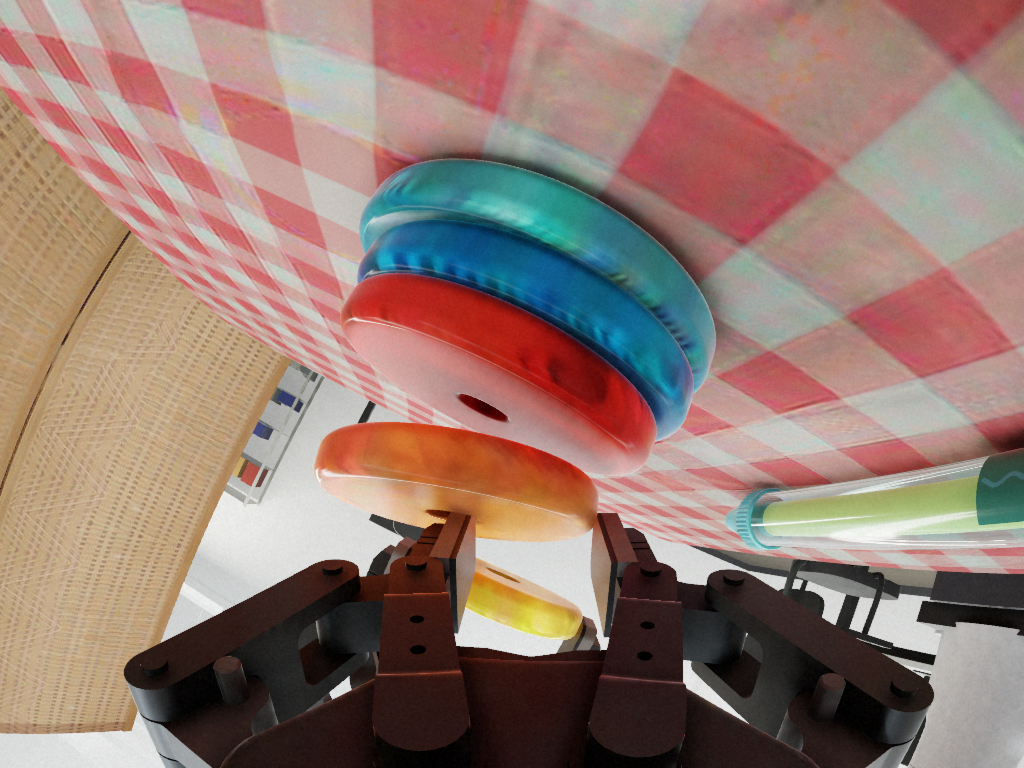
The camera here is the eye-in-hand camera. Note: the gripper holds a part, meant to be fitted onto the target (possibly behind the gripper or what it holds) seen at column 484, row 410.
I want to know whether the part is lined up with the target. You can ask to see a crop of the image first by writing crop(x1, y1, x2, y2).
crop(210, 220, 680, 690)
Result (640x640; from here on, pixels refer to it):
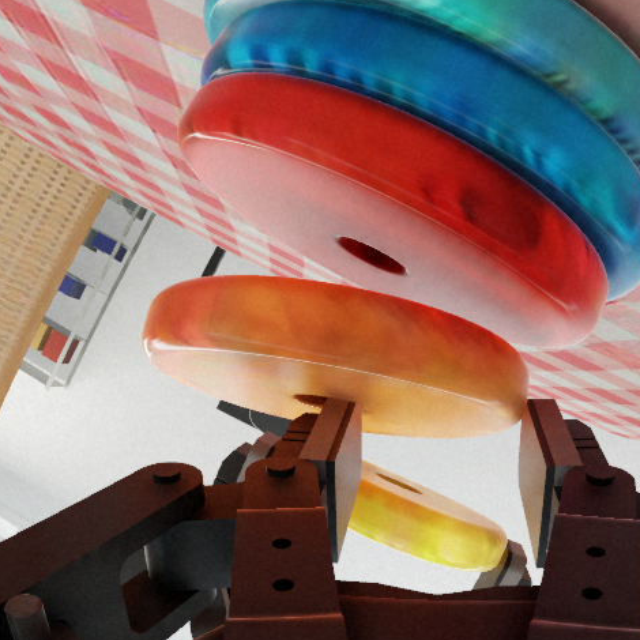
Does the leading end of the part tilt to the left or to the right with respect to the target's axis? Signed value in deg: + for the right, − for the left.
-15
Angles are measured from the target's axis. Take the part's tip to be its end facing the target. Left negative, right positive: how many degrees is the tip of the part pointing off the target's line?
-15°
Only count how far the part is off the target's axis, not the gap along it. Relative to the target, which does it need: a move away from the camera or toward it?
toward
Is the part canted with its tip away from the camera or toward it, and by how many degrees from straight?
Tip away from the camera, 11°
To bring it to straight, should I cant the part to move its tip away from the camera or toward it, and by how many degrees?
Tip toward the camera, 11°
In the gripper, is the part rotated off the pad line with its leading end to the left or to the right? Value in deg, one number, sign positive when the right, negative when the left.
6
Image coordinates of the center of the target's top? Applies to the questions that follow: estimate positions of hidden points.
(374, 259)
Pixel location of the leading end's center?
(339, 341)
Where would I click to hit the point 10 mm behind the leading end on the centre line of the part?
(331, 383)
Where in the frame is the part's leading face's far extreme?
(329, 377)
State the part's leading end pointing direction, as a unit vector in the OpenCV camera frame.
[0.14, -0.89, 0.42]
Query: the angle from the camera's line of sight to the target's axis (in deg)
79°
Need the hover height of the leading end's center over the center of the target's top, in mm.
18 mm
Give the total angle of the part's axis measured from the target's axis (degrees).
19°
